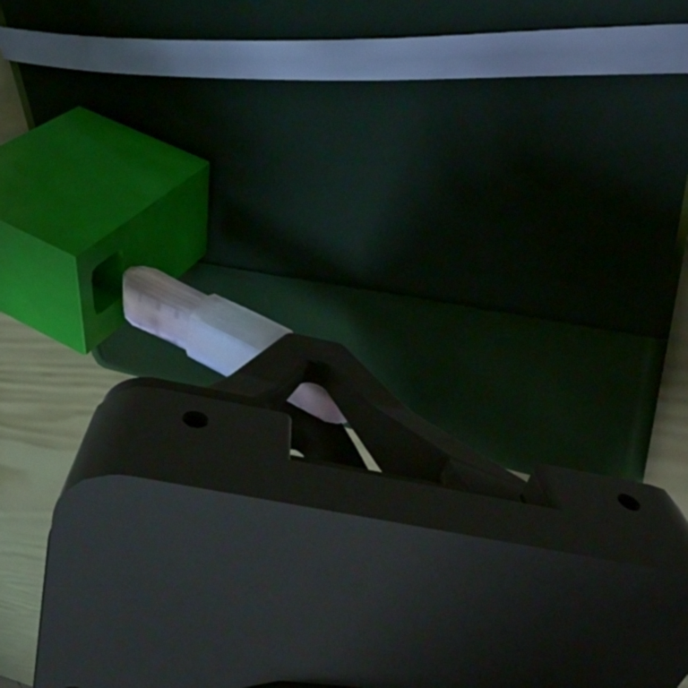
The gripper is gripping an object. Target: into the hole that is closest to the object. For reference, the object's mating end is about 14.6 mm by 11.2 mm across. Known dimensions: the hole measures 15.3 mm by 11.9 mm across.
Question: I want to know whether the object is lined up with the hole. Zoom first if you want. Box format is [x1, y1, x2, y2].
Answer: [20, 180, 240, 400]
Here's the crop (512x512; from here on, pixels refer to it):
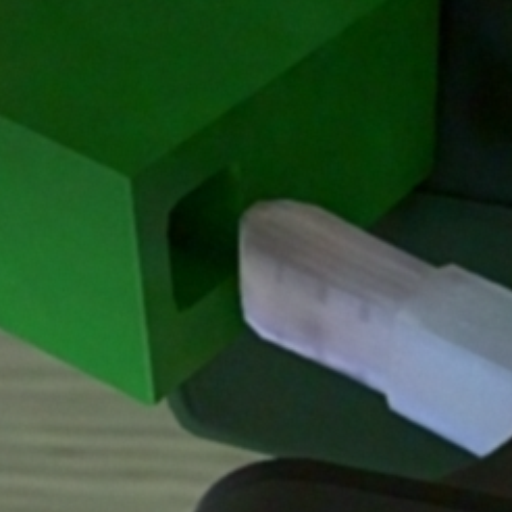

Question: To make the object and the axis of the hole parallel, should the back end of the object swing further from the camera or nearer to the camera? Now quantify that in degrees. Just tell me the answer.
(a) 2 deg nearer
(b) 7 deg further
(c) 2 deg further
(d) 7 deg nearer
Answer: a

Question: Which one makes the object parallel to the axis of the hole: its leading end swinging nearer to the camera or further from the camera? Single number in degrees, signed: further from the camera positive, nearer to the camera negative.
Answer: 2

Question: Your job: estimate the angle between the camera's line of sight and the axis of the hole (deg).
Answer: 59 deg

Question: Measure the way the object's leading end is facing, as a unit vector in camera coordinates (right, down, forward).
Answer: [-0.89, -0.42, 0.19]

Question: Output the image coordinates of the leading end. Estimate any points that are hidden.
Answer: (251, 253)

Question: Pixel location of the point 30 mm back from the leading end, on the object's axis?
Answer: (492, 371)

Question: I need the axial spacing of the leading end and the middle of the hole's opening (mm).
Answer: 5 mm

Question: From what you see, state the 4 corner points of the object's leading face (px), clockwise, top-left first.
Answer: (228, 223), (272, 188), (272, 280), (231, 316)

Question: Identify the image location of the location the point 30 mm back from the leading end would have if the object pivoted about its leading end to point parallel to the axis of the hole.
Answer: (489, 369)

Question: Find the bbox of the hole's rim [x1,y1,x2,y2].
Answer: [164, 154, 246, 320]

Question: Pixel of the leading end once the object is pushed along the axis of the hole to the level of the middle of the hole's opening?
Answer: (210, 233)

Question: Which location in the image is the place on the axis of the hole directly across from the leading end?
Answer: (248, 258)
